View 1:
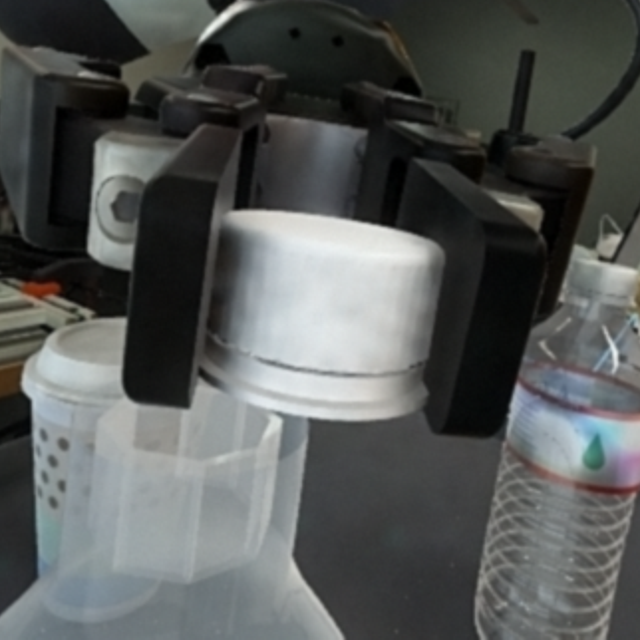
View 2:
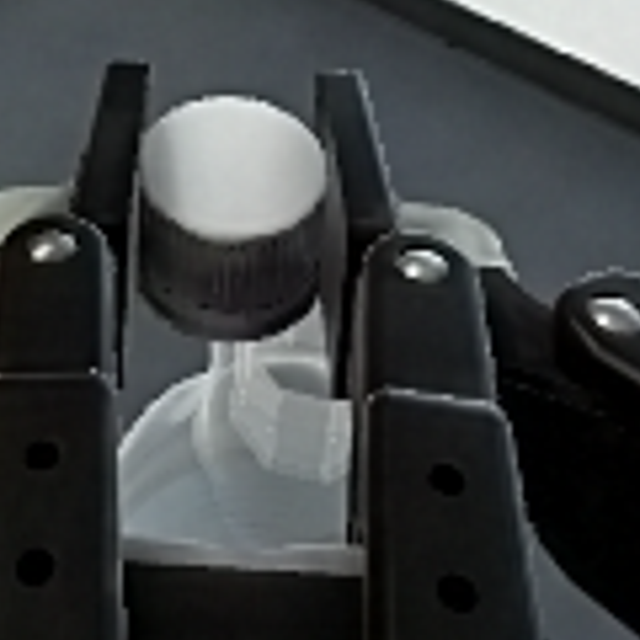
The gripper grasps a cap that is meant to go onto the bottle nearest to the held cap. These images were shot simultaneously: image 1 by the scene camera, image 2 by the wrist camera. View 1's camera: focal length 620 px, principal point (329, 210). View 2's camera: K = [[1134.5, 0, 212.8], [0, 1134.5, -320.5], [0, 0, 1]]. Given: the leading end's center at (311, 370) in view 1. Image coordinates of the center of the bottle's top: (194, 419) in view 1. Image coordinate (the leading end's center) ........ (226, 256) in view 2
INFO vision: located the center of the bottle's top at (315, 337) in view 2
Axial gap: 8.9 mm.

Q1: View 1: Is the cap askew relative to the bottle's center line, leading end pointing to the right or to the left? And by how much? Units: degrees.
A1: 1° left
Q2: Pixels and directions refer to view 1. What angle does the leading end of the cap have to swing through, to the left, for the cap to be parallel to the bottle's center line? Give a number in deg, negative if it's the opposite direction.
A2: -1
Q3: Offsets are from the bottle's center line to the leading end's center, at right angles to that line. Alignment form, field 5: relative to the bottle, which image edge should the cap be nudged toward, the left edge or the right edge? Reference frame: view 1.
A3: Left edge
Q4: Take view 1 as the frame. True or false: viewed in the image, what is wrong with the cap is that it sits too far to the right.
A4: True
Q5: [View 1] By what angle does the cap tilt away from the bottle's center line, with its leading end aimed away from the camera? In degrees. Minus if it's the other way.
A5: -1
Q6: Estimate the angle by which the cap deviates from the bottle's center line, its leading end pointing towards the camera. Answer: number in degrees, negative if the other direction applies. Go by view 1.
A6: +1
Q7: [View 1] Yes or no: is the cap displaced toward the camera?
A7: Yes
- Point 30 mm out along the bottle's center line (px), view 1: (222, 169)
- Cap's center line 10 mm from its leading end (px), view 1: (324, 284)
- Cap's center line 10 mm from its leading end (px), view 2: (230, 198)
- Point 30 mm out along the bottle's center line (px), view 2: (337, 158)
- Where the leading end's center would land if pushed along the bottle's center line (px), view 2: (221, 306)
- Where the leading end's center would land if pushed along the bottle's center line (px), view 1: (301, 444)
